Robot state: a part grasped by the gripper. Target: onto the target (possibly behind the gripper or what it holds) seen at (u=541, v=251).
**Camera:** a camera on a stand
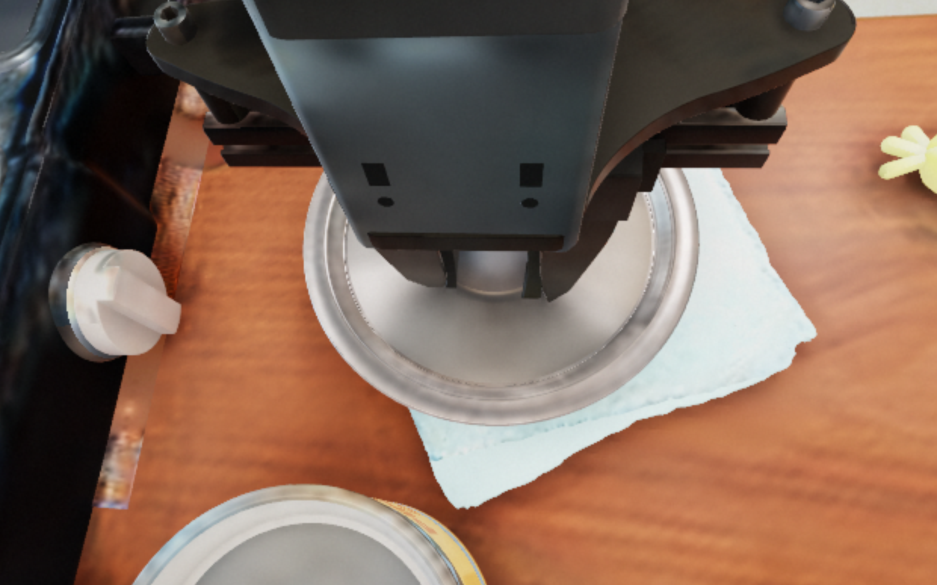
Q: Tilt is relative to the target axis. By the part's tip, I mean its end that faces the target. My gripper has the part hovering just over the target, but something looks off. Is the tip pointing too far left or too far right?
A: Too far left.
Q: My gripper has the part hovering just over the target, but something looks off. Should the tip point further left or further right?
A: Further right.
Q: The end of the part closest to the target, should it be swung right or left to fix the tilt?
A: It should be swung right.
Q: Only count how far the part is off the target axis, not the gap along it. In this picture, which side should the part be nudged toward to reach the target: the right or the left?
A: It should be nudged toward the right.
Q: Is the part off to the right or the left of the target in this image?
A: The left
